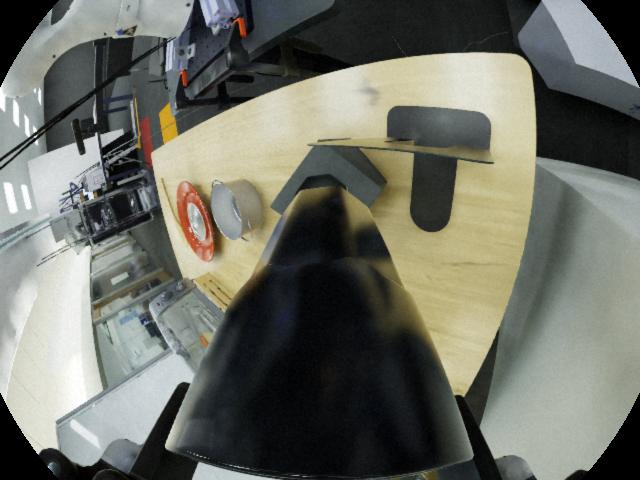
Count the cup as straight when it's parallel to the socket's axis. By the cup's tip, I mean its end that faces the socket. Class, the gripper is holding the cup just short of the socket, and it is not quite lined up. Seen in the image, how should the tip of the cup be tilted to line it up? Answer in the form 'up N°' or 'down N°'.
down 11°
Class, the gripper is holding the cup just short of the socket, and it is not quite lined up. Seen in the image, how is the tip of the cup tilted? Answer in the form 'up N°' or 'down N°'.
up 11°
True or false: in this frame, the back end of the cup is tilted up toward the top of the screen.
False
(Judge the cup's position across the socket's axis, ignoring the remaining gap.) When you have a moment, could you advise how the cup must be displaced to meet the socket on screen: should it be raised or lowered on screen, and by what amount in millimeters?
Lowered, 8.4 mm
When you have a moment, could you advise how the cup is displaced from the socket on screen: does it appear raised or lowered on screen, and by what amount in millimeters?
Raised, 8.4 mm
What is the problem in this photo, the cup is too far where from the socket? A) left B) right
B
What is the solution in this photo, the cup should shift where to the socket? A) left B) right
A
